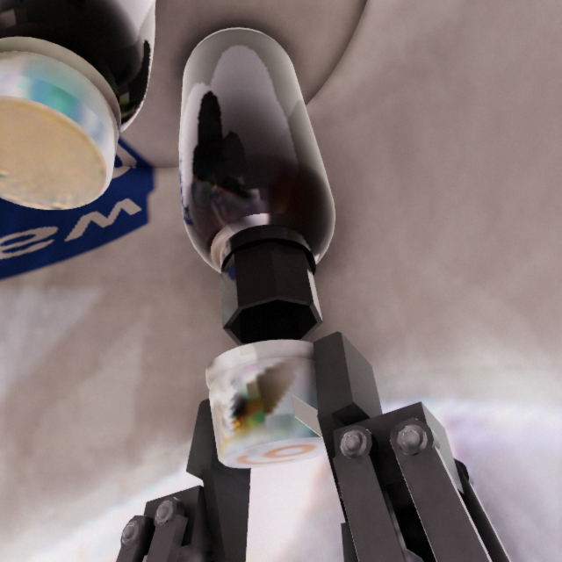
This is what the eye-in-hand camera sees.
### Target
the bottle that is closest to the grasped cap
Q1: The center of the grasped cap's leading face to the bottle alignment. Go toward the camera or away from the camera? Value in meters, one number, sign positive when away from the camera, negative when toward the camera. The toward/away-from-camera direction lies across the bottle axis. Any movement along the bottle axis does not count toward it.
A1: -0.0020
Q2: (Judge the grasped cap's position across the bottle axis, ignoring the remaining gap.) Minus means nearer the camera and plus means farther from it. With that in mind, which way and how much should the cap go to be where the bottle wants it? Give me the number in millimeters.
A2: -2.0 mm
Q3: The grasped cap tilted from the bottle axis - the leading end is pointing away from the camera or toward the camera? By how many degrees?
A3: toward, 4°
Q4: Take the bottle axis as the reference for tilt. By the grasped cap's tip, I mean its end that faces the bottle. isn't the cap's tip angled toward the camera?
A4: yes
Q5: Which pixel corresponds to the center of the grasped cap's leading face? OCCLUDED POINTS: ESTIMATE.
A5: x=268, y=366
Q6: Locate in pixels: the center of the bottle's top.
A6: x=273, y=325
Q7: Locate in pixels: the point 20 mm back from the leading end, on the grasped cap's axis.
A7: x=282, y=448
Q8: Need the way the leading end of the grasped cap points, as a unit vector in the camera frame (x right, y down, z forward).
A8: [-0.17, -0.83, 0.54]
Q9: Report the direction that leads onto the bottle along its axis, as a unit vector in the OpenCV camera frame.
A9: [-0.13, -0.80, 0.59]
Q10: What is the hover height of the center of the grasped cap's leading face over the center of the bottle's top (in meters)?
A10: 0.0105 m
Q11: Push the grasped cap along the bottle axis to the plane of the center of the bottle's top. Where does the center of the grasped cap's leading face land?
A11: x=264, y=330
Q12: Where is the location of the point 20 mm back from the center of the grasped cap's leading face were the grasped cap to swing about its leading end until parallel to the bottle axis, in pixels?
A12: x=278, y=448
